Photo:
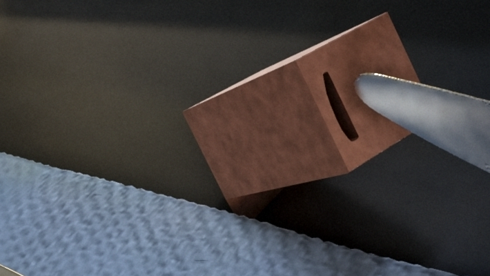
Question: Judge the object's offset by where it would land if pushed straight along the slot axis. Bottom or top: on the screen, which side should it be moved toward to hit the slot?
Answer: bottom

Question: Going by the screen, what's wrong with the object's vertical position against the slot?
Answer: It's high

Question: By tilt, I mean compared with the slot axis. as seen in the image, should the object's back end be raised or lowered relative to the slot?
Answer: it should be raised.

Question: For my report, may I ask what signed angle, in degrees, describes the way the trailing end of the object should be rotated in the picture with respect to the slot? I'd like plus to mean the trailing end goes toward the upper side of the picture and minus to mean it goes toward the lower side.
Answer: +31°

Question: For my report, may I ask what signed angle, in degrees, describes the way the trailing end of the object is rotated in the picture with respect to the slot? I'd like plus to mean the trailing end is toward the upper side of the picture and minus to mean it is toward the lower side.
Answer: -31°
